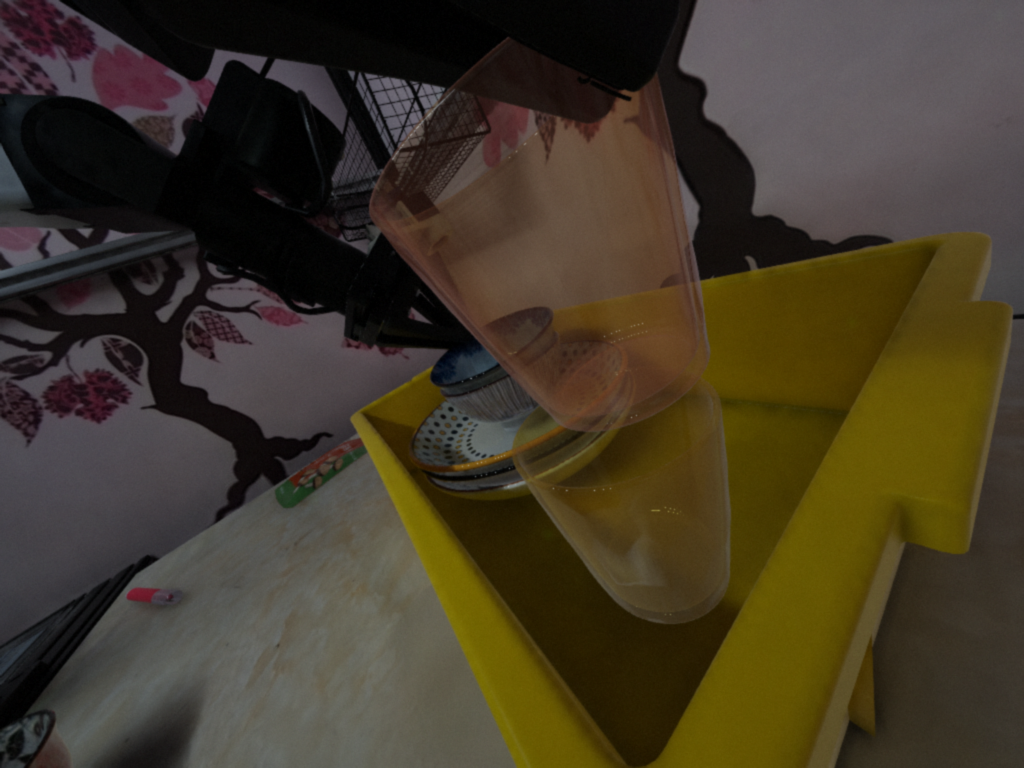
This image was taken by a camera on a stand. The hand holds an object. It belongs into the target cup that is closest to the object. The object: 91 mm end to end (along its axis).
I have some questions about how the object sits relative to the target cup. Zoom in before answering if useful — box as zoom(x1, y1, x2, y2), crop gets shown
zoom(390, 0, 950, 560)
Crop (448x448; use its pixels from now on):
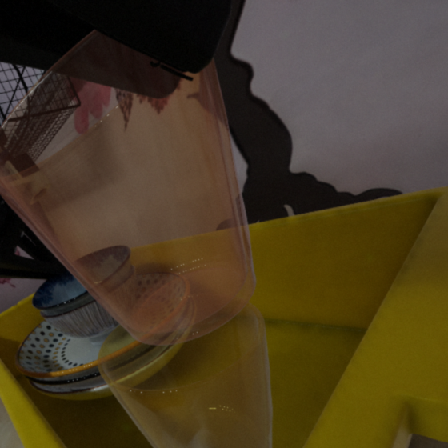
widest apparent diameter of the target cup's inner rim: 162 px
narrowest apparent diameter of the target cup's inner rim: 85 px
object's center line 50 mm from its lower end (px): [135, 209]
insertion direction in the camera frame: [0.41, 0.85, 0.33]
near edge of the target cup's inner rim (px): [184, 385]
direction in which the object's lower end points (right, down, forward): [0.54, 0.76, 0.35]
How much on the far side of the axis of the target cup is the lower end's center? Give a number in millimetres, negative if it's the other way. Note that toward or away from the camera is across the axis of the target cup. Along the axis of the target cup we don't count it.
-1.3
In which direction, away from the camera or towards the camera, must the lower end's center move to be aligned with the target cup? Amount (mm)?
away, 1.3 mm
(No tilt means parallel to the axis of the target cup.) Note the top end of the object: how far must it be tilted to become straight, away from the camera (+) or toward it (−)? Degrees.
4°
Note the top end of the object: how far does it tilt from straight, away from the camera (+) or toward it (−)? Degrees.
-4°
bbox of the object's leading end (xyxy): [129, 264, 257, 347]
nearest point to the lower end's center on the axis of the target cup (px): [160, 308]
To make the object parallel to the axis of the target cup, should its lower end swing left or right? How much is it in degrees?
left, 8°
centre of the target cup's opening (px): [169, 332]
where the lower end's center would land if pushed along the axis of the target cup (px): [193, 326]
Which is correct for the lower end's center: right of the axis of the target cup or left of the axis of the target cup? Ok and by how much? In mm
right, 12.2 mm
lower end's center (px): [184, 301]
